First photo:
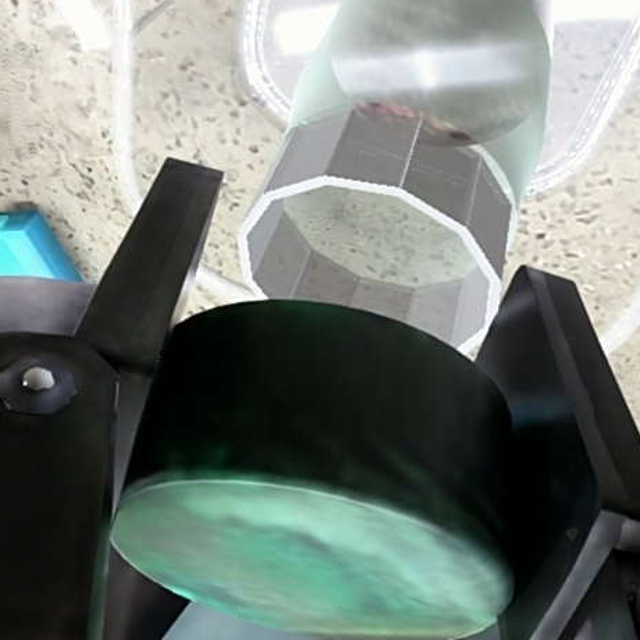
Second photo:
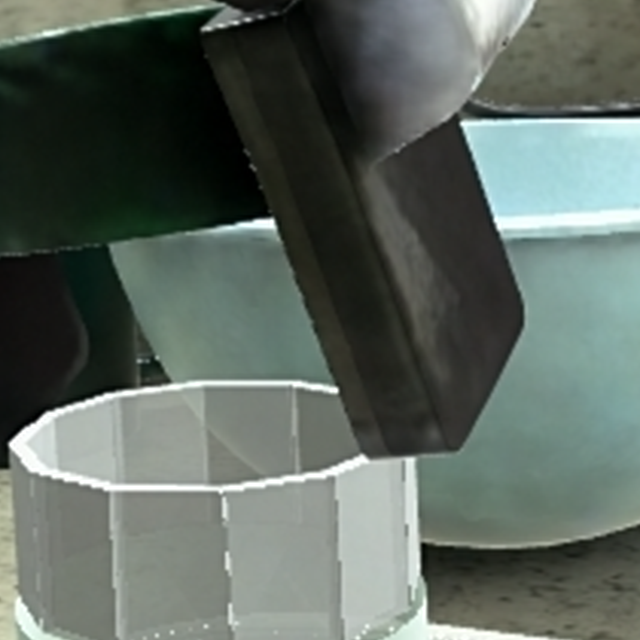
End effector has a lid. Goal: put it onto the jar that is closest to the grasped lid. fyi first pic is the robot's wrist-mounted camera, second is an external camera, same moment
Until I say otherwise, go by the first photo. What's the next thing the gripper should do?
Tilt the lid's rear end 8° to the left and 3° toward the viewer, pivoting on its leading end. Then slide it straight on.
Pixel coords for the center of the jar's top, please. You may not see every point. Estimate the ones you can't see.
x=363, y=280
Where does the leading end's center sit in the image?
x=326, y=405
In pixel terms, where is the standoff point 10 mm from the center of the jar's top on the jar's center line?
x=344, y=342
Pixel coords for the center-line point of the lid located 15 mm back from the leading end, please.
x=303, y=548
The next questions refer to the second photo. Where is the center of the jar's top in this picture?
x=211, y=430
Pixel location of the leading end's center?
x=196, y=223
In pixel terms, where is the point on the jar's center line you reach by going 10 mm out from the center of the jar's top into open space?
x=205, y=320
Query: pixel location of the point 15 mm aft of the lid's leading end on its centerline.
x=169, y=56
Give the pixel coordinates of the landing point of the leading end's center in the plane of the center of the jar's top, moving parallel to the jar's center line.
x=208, y=430
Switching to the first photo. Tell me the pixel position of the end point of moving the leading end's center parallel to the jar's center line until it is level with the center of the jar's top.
x=365, y=280
